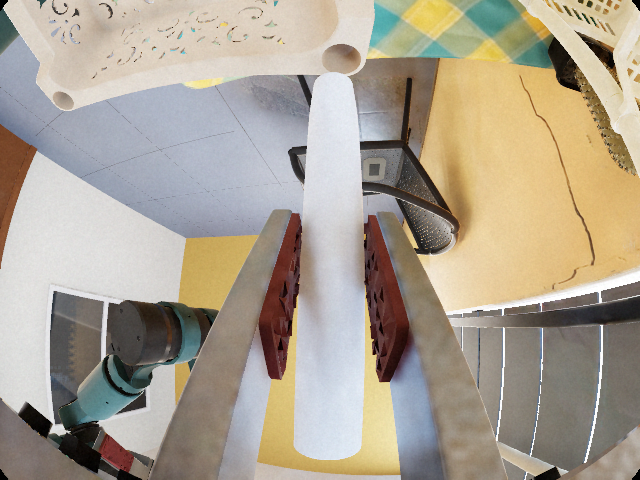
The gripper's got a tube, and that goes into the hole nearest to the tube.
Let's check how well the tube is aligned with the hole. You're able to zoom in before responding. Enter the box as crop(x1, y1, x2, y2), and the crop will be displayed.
crop(220, 0, 450, 230)
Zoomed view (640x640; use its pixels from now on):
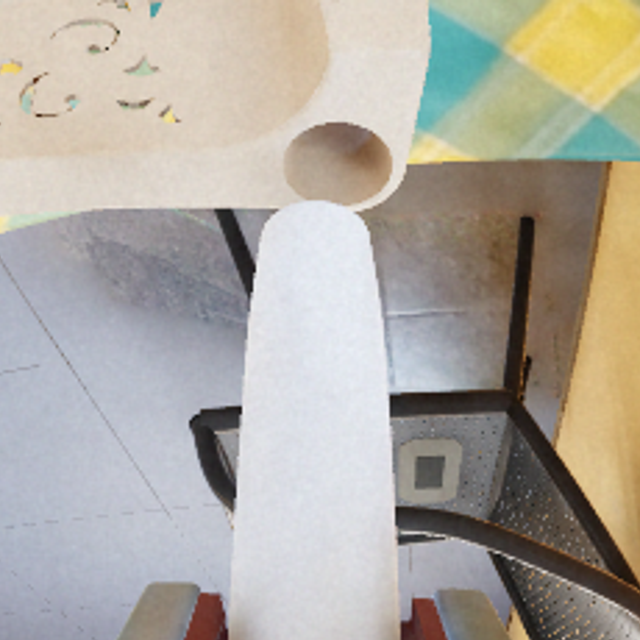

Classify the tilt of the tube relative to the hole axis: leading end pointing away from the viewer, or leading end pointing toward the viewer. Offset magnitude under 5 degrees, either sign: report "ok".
ok

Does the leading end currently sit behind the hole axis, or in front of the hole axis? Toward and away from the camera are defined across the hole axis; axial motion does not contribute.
behind

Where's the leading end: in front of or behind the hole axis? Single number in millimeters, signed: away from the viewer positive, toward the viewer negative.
3.8
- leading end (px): (315, 239)
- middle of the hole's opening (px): (337, 165)
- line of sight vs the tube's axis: 40 degrees
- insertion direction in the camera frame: [0.02, -0.95, 0.30]
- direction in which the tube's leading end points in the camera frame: [0.03, -0.95, 0.30]
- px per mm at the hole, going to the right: 6.8
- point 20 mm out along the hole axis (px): (341, 248)
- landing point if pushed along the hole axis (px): (314, 185)
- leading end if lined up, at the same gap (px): (340, 219)
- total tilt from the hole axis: 0 degrees
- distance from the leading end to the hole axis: 5.2 mm
